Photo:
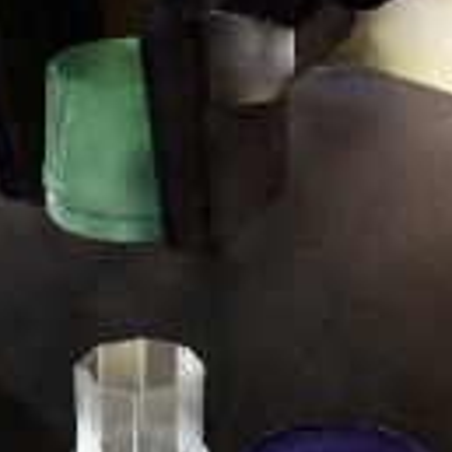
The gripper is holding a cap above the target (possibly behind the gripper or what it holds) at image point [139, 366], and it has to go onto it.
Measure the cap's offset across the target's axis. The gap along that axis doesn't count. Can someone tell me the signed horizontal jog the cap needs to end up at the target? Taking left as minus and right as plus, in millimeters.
+1.3 mm
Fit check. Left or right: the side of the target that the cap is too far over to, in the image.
Left
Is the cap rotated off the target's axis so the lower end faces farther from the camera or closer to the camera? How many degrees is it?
6° farther
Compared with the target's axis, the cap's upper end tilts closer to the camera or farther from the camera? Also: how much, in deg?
6° closer
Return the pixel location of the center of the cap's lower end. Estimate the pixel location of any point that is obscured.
x=132, y=204
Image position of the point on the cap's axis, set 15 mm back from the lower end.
x=136, y=109
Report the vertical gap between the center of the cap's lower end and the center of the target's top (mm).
27.5
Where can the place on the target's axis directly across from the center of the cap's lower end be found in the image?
x=141, y=202
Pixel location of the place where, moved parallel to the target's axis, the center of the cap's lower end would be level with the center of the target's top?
x=130, y=368
